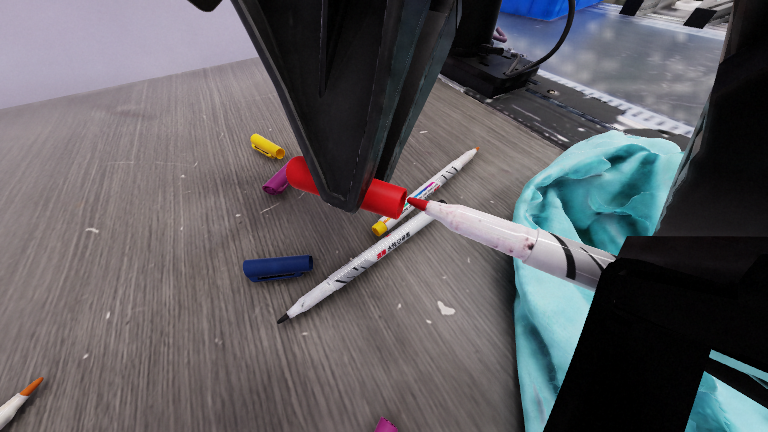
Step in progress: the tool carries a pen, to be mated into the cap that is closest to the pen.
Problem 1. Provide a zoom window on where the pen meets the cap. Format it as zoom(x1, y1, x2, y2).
zoom(350, 140, 480, 270)
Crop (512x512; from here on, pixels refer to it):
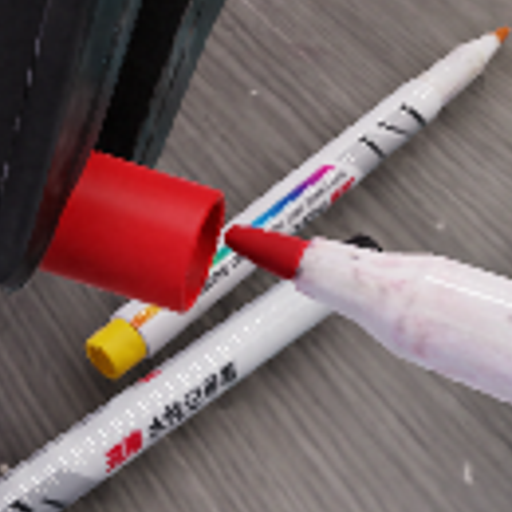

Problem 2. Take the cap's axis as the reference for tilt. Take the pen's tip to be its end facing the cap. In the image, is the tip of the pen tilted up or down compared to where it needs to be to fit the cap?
up

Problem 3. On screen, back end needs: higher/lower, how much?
Higher, 4°

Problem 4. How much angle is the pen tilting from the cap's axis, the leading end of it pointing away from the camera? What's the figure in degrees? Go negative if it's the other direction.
+8

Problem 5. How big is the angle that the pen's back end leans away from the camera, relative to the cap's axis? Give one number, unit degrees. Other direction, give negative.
-8
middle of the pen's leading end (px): (225, 233)
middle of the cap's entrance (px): (204, 254)
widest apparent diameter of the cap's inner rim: 109 px
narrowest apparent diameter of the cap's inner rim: 20 px
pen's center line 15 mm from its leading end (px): (403, 300)
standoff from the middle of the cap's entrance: 1.4 mm
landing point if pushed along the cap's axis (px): (209, 228)
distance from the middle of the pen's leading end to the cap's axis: 2.6 mm
